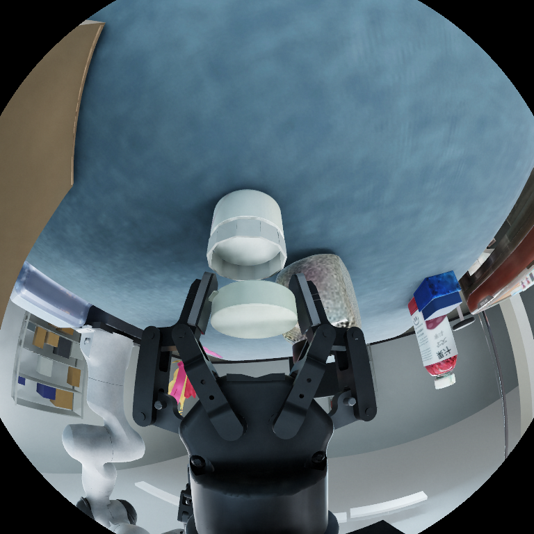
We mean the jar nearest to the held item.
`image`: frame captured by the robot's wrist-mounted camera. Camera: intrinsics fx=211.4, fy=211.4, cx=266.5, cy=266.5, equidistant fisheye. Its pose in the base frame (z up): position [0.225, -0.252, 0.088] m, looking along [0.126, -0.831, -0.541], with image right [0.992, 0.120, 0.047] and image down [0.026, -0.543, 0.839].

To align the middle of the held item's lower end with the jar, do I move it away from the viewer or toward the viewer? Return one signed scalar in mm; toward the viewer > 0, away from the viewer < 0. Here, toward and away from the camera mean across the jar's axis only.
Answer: 14
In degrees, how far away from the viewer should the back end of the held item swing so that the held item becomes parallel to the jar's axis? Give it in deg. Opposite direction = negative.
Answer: 5
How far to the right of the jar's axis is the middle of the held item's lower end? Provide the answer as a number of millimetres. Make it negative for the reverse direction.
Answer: 4
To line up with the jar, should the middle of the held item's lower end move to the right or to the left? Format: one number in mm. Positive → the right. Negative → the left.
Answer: -4
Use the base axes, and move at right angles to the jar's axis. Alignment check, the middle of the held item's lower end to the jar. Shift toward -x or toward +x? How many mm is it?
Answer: 5 mm -x
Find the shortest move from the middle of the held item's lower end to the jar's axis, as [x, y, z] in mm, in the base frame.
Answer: [-5.2, 14.0, 0.0]
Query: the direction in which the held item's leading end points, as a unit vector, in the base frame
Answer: [0.01, -0.09, -1.00]
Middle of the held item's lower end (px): x=253, y=302
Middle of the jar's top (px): x=246, y=262
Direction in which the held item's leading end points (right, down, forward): [-0.05, -0.79, 0.61]
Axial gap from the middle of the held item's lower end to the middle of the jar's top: 22 mm
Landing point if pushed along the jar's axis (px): x=253, y=273
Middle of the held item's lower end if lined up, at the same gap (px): x=246, y=293
